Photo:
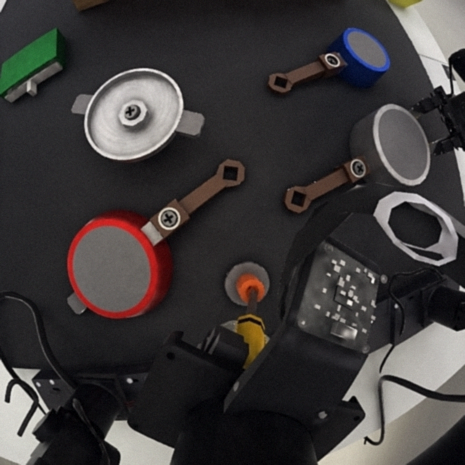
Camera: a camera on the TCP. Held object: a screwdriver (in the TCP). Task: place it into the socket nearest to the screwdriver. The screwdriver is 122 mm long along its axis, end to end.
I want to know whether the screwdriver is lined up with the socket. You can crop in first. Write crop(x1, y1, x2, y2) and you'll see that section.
crop(200, 250, 300, 350)
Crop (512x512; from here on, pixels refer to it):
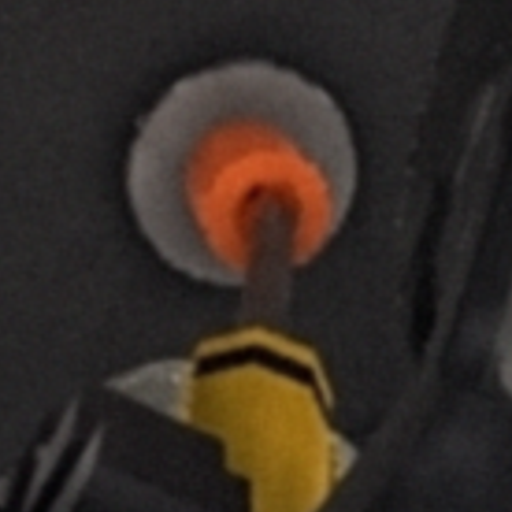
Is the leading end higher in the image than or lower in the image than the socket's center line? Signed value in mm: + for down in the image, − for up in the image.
-0.2
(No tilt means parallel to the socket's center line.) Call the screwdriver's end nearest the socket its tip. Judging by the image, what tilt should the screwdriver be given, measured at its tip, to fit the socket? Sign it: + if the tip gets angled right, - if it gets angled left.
-13°
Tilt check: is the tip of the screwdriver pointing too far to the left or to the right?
right
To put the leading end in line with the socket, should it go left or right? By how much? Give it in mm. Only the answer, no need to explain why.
left, 1.5 mm
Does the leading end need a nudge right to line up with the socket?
no
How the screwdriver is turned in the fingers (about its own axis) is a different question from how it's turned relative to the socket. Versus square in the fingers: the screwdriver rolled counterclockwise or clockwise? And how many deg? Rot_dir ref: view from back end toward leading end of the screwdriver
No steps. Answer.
counterclockwise, 1°
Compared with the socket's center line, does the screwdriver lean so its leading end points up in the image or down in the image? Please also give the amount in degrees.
up, 11°
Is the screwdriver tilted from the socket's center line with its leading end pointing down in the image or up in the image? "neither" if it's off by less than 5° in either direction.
up
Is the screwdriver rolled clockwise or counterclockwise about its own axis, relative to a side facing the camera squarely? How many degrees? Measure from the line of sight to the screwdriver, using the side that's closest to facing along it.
clockwise, 20°
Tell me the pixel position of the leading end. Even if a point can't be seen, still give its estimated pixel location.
(276, 214)
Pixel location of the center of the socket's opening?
(267, 213)
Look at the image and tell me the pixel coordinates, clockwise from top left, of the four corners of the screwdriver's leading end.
(267, 193), (299, 207), (284, 235), (252, 220)
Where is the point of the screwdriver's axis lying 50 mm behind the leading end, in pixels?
(260, 341)
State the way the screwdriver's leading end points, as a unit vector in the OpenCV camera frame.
[0.14, -0.23, 0.96]
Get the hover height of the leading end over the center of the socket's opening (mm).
1.9 mm
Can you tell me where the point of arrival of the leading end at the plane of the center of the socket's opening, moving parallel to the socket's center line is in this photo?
(274, 211)
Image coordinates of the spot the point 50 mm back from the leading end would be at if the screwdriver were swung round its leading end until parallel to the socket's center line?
(329, 291)
